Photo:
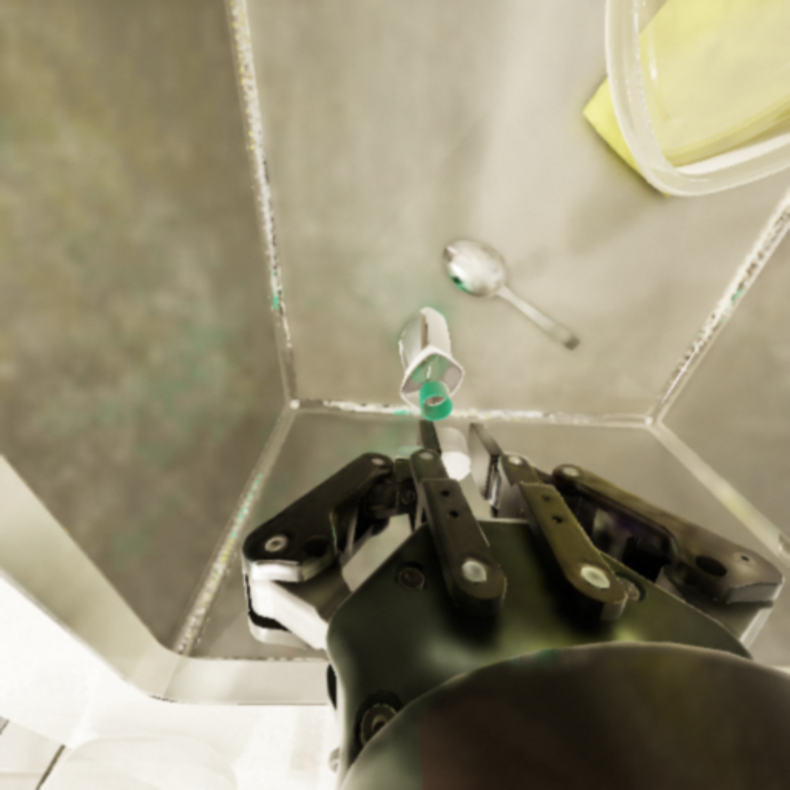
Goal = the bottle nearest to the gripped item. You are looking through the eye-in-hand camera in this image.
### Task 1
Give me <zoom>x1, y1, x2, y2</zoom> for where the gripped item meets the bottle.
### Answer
<zoom>370, 340, 530, 500</zoom>
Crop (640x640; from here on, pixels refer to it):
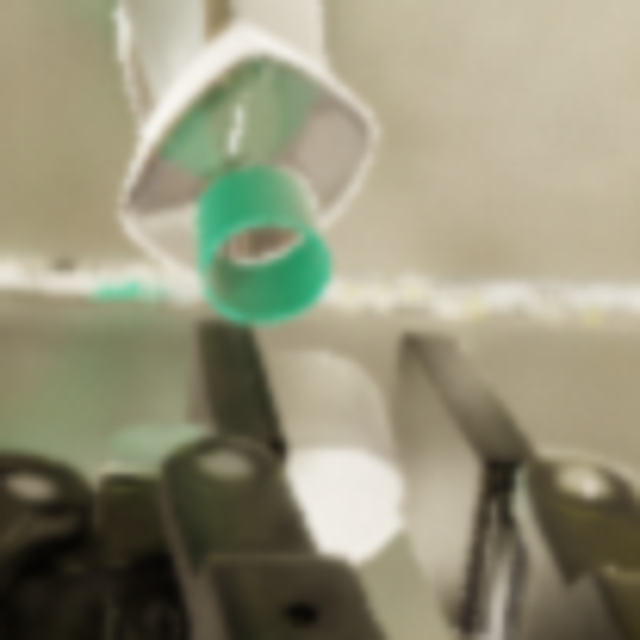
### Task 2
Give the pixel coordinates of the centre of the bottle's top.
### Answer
(265, 272)
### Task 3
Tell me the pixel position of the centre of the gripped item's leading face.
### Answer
(295, 415)
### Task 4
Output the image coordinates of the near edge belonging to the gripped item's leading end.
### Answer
(283, 352)
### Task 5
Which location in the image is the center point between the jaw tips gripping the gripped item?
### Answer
(312, 407)
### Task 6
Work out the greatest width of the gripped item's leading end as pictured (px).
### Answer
171 px
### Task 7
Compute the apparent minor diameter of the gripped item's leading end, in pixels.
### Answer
123 px
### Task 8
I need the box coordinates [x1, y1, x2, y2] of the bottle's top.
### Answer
[200, 219, 330, 323]
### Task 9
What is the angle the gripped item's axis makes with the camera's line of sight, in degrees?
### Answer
44°
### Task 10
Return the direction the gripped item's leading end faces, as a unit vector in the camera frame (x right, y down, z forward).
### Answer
[-0.03, -0.56, 0.83]
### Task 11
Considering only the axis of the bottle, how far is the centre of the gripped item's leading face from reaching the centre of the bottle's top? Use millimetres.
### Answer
29.5 mm
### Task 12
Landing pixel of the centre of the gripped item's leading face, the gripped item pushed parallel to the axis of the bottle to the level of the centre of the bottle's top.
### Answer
(270, 288)
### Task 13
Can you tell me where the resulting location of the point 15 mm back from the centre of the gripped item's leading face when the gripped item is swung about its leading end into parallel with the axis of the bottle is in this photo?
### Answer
(311, 495)
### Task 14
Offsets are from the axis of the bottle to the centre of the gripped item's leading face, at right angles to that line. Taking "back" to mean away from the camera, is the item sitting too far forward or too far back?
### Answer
too far back
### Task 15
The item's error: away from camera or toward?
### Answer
Away from the camera.
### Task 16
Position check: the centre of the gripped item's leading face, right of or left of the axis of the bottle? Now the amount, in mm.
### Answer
right, 0.3 mm
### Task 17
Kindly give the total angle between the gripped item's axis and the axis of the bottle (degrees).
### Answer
2°
